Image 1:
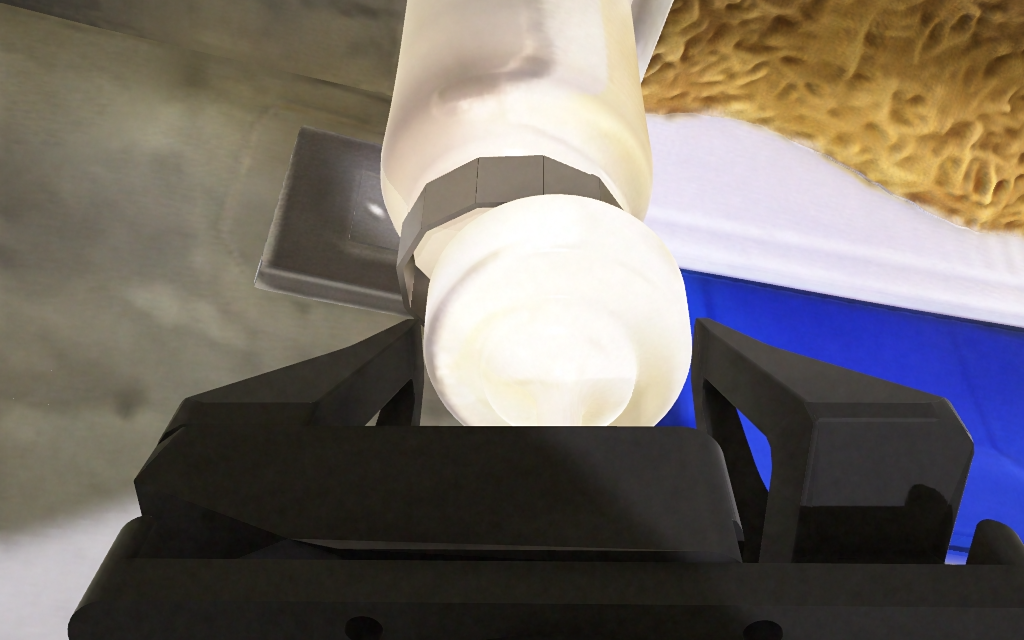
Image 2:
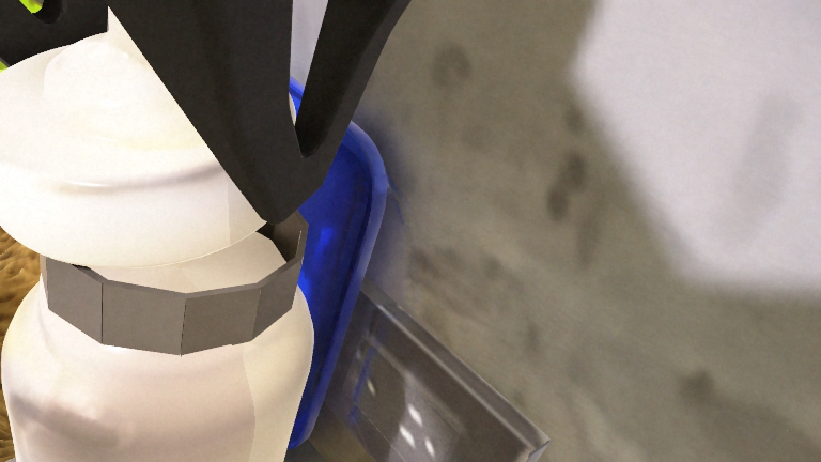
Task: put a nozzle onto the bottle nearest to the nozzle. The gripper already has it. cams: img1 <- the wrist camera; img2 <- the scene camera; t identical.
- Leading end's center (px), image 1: (556, 308)
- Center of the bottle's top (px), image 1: (514, 288)
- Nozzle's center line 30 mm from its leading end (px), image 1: (558, 410)
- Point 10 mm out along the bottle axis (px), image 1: (514, 324)
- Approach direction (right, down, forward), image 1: [0.02, -0.76, 0.65]
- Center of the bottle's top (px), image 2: (186, 215)
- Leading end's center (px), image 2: (156, 173)
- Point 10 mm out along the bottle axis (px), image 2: (190, 172)
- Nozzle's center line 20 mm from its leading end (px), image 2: (146, 81)
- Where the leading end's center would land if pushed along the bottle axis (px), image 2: (155, 196)
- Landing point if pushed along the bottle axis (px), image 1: (556, 288)

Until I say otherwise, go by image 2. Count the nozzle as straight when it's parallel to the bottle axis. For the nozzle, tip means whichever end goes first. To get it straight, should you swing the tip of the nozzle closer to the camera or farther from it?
closer

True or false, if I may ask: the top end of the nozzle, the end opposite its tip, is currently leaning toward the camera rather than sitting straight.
True

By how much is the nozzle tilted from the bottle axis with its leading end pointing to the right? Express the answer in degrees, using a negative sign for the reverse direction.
7

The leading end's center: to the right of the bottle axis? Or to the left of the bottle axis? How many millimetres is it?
Left, 6.1 mm

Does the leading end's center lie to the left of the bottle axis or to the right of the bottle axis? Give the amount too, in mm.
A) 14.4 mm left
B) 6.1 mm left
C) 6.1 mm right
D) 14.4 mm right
B

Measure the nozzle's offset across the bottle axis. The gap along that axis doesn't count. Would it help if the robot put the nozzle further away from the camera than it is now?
No

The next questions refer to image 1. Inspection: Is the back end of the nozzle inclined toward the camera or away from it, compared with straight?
The back end is inclined 11° toward the camera.

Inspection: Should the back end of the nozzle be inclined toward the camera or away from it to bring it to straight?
The back end should be inclined 11° away from the camera.
